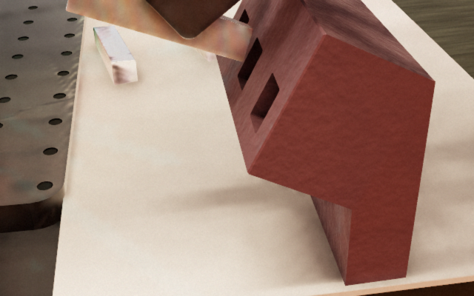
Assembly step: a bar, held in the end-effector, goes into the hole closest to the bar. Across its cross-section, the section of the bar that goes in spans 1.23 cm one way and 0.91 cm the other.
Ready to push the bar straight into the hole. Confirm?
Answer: No. Swing the bar's back end 5° up in the image, pivoting on its leading end. Turn it 11° clockwise, as seen from its back end. Move the bar 5.7 mm down in the image and 1.5 mm toward the camera. Then push it straight in.
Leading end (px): [246, 43]
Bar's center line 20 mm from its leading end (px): [187, 24]
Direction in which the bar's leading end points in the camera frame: [0.93, 0.25, 0.28]
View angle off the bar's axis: 75°
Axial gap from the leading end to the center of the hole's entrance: 3.3 mm
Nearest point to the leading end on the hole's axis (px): [240, 60]
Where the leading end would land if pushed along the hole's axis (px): [254, 46]
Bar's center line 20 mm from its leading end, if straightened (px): [189, 19]
